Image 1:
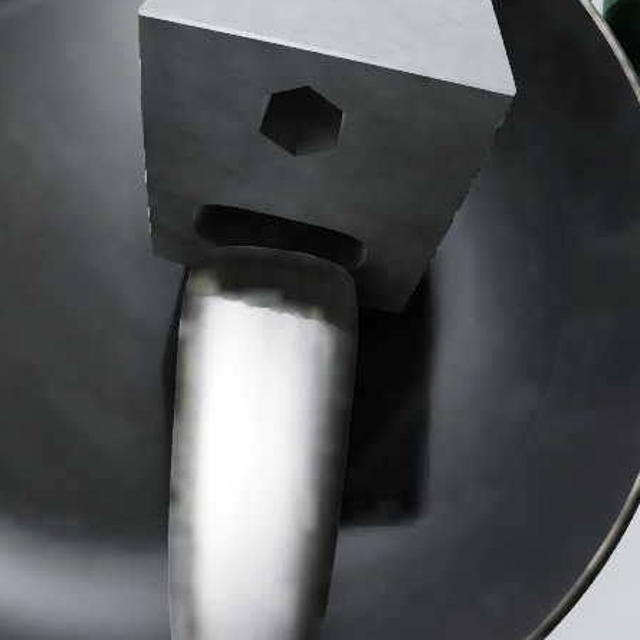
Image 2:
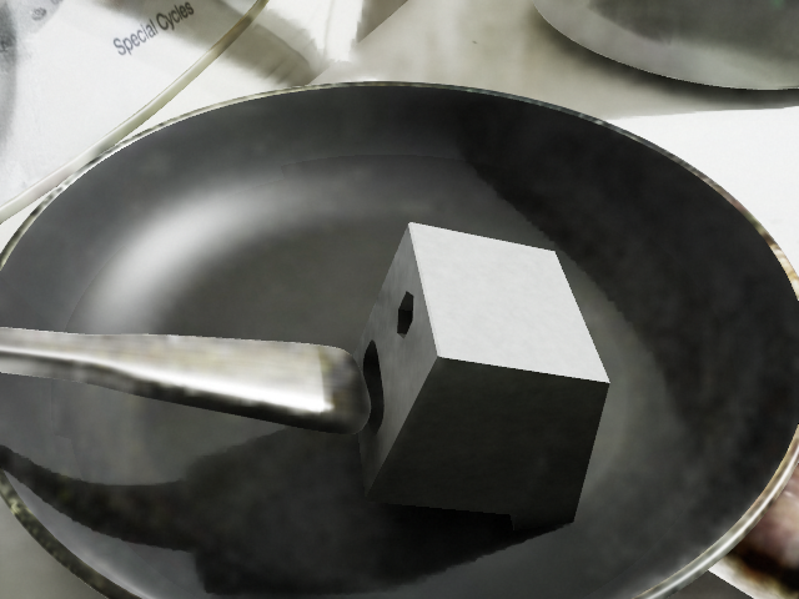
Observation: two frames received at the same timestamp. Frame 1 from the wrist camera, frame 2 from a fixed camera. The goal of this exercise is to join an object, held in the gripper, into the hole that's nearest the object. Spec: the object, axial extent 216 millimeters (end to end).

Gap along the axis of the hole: 0.8 mm
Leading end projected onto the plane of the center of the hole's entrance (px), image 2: (369, 393)
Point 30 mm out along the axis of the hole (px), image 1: (225, 441)
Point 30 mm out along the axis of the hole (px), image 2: (240, 368)
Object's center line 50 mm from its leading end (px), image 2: (142, 367)
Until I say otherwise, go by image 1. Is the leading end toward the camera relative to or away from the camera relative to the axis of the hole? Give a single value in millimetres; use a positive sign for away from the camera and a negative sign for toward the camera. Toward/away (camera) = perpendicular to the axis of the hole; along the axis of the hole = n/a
2.3
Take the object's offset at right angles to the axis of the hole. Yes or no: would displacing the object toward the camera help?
Yes
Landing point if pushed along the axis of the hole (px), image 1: (276, 250)
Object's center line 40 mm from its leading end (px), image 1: (252, 534)
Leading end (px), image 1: (275, 254)
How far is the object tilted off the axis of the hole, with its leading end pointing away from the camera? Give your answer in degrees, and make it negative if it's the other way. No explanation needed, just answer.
6
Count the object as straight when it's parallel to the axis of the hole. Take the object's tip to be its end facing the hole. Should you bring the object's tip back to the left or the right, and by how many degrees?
The right, 7°
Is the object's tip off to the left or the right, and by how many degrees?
The left, 7°
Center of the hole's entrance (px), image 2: (372, 386)
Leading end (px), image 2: (366, 392)
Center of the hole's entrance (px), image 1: (277, 240)
